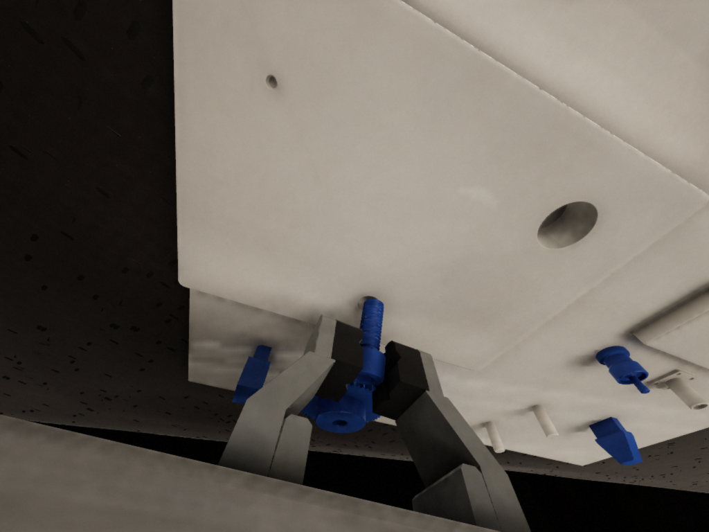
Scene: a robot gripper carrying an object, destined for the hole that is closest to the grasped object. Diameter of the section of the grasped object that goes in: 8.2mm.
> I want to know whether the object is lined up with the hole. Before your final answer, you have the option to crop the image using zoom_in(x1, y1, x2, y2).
zoom_in(310, 270, 450, 410)
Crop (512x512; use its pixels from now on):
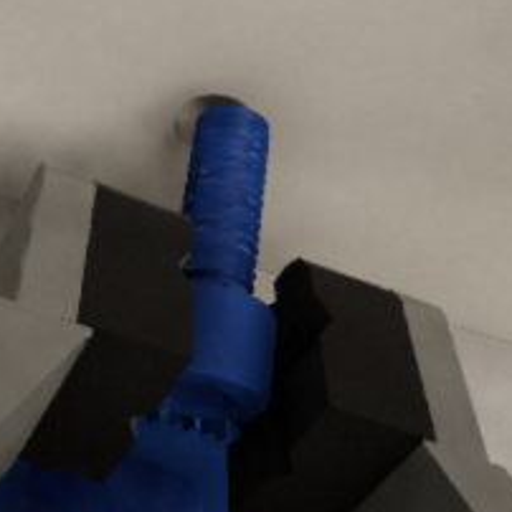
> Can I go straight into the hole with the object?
Not yet. Swing the object's tail end 9 degrees right and 11 degrees to the near side, pivoting on its leading end. Move the object 2.2 mm left and 3.3 mm to the far side. Then guide it straight in.
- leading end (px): (233, 126)
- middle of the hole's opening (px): (213, 124)
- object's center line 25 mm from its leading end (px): (201, 358)
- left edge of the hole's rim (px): (174, 125)
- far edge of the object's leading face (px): (234, 147)
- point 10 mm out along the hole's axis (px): (215, 192)
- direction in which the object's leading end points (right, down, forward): [0.17, -0.74, 0.65]
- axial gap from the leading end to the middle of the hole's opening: 3.7 mm
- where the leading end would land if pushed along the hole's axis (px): (231, 103)
